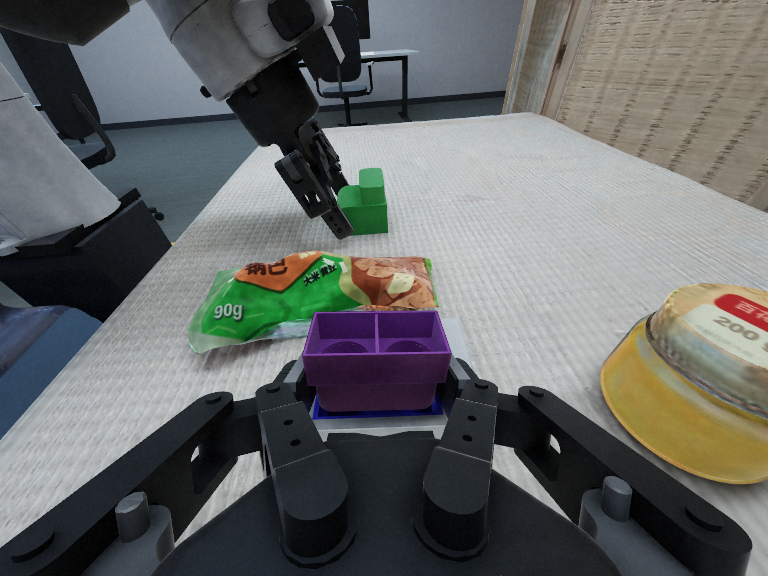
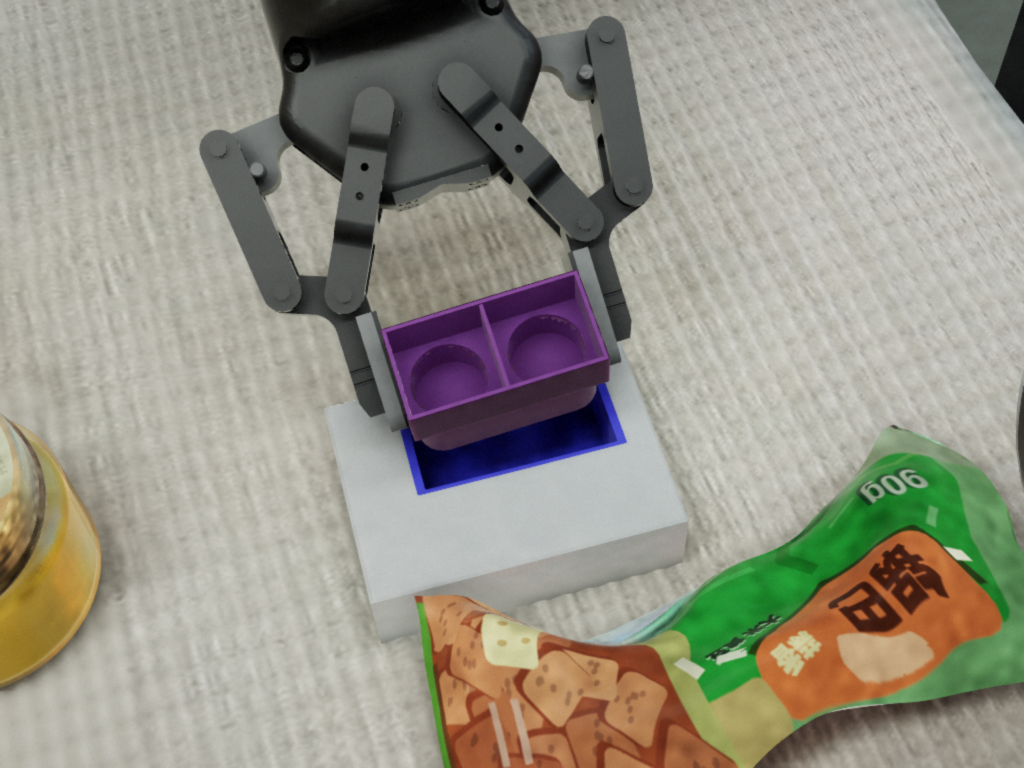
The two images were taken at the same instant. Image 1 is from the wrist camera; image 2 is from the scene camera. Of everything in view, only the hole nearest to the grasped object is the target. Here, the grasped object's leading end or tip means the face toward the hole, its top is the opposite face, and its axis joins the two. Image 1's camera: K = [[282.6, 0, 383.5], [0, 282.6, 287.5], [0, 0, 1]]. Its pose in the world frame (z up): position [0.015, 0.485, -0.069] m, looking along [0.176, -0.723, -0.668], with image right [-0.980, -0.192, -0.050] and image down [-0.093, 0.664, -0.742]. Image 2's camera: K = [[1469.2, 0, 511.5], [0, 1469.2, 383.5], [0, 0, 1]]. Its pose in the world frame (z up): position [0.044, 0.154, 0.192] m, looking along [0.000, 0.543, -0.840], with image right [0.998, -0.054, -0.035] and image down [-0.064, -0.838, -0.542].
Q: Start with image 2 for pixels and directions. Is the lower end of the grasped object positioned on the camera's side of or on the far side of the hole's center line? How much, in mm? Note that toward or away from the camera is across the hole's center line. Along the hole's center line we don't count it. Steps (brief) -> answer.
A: Image 2: leading end at (502, 390), hole at (509, 423)
Image 1: leading end at (376, 387), hole at (377, 386)
Let g be the gap along the axis, d the offset away from image 2's camera, and s the offset to the right in image 2
s ≈ -1.5 mm
In image 2 it looks 10.8 mm out along the axis: 0.52 g + 0.85 d = 10.8
In image 1 it looks -0.6 mm out along the axis: 0.49 g - 0.83 d + 0.27 s = -0.6
Solving: g = 10.4 mm, d = 6.4 mm
So: Far side, 6.4 mm
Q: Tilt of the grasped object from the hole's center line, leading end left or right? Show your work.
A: Leading end at (502, 390)
30 mm back along its center line: (496, 355)
If it were straight, that would be at (498, 338)
The difference has a component of 3.2 px left
At about 3.26 px/mm, that's 3.2 / 3.26 = 1.0 mm
Its top leans asin(1.0 / 30) = 2° that way, so its leading end points right
So: Right
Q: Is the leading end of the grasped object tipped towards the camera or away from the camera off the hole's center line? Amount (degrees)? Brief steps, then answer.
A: If it were straight, the grasped object would be seen about 33° from end-on
It's seen about 21° from end-on
Its top leans 33 - 21 = 12° towards the camera, so its leading end points away from the camera
So: Away, 12°
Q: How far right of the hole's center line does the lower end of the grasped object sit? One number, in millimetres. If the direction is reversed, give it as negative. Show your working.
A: Leading end at (502, 390), hole at (509, 423)
Gap along the axis ≈ 10.4 mm
Pushed straight in, it lands at (503, 407)
Its miss has a component of 4.6 px left
Scale that way ≈ 3.04 px/mm
Offset = 4.6 / 3.04 = 1.5 mm
So: -1.5
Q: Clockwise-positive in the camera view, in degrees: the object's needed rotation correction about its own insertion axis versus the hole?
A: 2°
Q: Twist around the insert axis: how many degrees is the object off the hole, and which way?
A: 2°, counterclockwise
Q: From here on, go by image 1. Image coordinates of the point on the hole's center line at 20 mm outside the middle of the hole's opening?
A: (374, 366)
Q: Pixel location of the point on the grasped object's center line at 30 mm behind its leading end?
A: (376, 345)
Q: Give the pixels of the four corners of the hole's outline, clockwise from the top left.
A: (325, 363), (429, 359), (437, 412), (317, 416)
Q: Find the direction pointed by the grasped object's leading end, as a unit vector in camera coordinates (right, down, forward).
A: [-0.02, 0.86, 0.52]
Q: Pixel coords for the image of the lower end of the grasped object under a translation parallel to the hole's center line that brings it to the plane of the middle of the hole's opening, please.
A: (377, 396)
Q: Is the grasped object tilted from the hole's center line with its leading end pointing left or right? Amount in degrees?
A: Left, 5°
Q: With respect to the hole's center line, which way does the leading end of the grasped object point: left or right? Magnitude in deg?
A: Left, 5°
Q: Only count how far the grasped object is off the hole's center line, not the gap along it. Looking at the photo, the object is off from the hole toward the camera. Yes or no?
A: Yes
